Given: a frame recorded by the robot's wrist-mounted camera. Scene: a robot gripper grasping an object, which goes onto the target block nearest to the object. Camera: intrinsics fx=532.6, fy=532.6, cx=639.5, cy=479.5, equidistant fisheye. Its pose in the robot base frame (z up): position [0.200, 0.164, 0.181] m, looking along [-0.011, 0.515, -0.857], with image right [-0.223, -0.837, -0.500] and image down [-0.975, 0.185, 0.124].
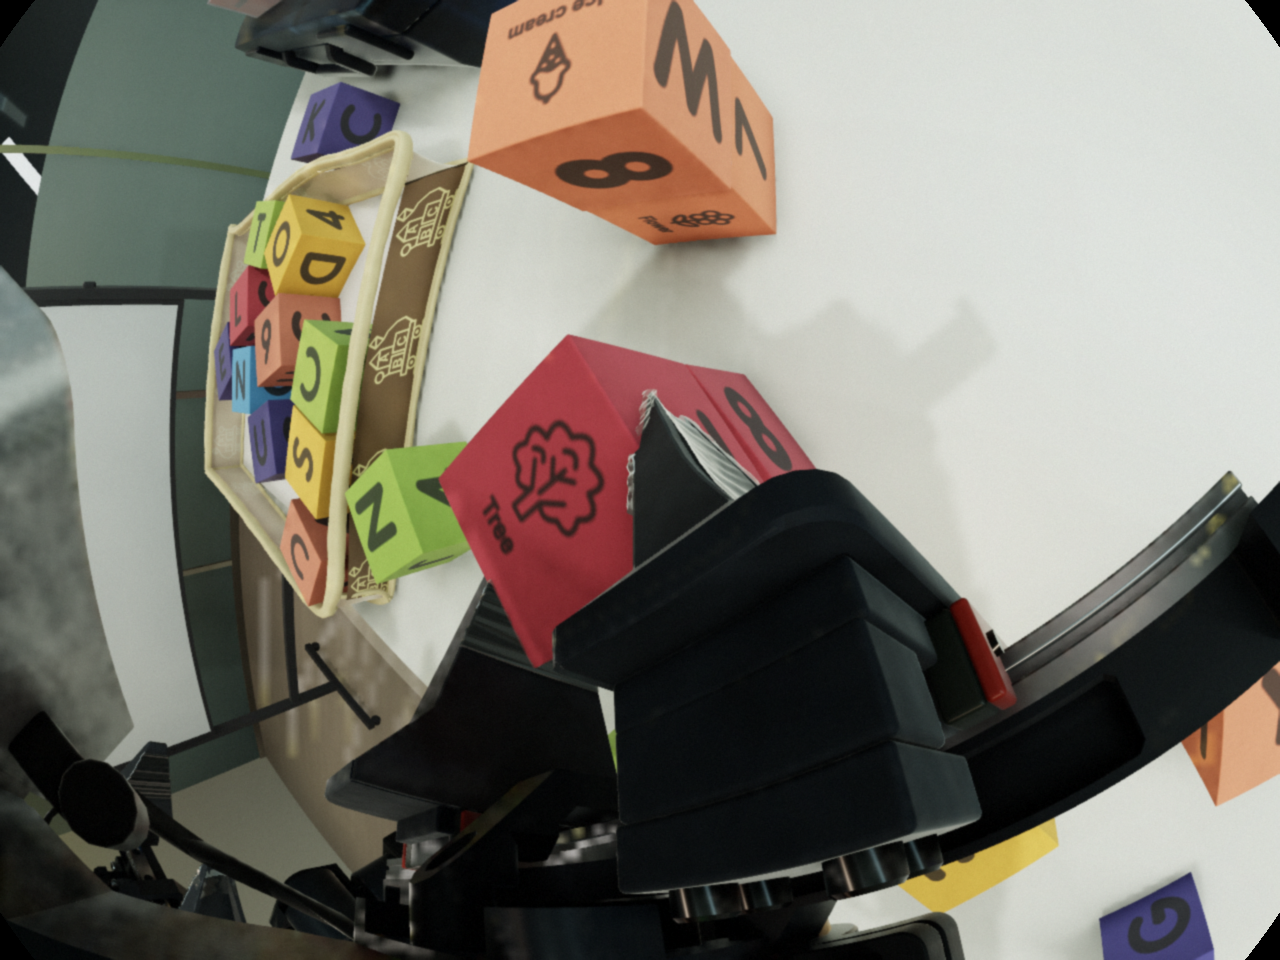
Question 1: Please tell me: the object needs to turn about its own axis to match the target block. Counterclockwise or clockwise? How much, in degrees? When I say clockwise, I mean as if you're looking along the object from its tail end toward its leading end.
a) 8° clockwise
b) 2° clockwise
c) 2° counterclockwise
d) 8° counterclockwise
c
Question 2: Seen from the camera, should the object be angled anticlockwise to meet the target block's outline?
Yes
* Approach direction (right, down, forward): [0.50, -0.12, 0.86]
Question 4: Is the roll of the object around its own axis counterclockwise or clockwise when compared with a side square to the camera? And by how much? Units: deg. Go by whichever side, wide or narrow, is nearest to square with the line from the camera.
Counterclockwise, 24°
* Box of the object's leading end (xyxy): [566, 362, 789, 609]
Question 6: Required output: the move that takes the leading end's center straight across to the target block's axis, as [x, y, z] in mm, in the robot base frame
[-0.1, -0.3, 0.0]
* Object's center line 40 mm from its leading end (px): (575, 508)
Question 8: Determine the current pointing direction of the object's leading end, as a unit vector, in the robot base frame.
[-0.06, 0.00, -1.00]
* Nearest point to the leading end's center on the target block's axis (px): (667, 491)
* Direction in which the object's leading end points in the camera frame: [0.51, -0.07, 0.85]
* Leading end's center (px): (666, 491)
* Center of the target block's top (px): (674, 489)
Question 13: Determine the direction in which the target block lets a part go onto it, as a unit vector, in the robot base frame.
[0.00, 0.00, -1.00]
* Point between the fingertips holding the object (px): (596, 470)
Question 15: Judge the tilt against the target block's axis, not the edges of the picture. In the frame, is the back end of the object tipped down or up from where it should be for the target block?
up
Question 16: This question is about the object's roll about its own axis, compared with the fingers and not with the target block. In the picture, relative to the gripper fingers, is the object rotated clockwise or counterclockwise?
It's rotated clockwise.
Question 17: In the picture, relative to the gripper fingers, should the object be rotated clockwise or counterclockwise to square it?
It should be rotated counterclockwise.
